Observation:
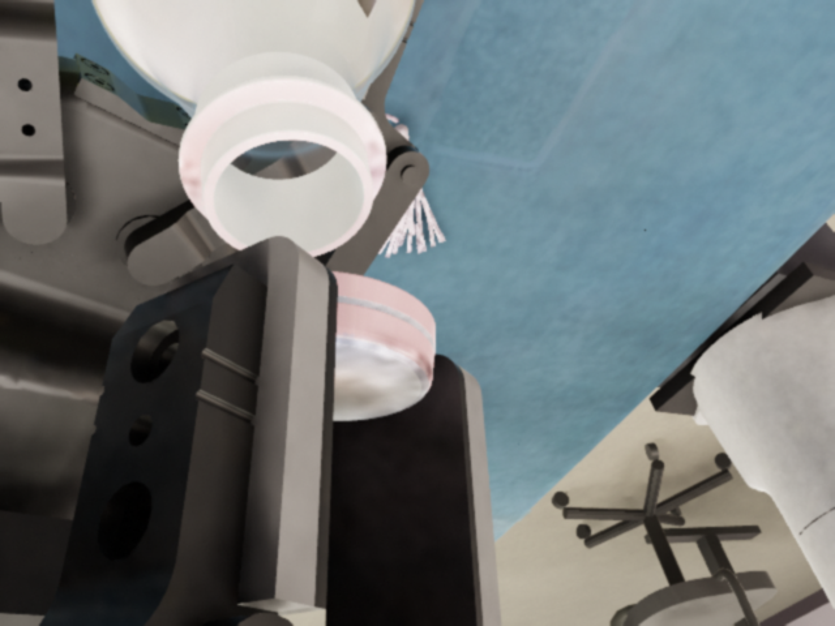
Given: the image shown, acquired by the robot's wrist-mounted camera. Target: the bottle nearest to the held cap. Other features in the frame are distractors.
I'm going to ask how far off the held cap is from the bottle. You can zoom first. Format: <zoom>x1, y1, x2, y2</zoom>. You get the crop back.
<zoom>150, 70, 540, 460</zoom>
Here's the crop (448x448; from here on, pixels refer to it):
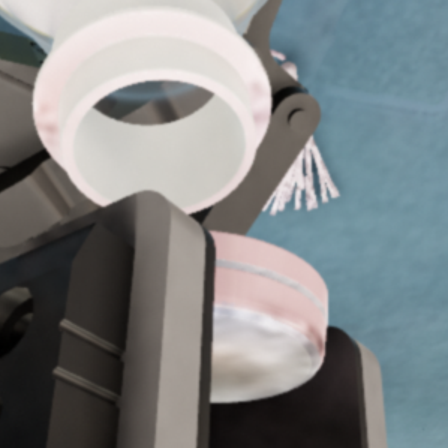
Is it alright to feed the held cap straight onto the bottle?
Not yet. Tilt the held cap's tail end 12° right and 11° towards the camera, pivoting on its leading end. Move the held cap 3 mm left and 4 mm towards the camera. Then guide it straight on.
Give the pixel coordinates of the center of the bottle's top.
(161, 151)
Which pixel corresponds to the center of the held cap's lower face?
(206, 294)
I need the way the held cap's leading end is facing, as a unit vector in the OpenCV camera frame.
[0.02, -0.87, 0.49]
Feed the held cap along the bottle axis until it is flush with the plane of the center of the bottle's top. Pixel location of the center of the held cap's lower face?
(185, 170)
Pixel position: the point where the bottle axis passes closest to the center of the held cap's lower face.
(179, 277)
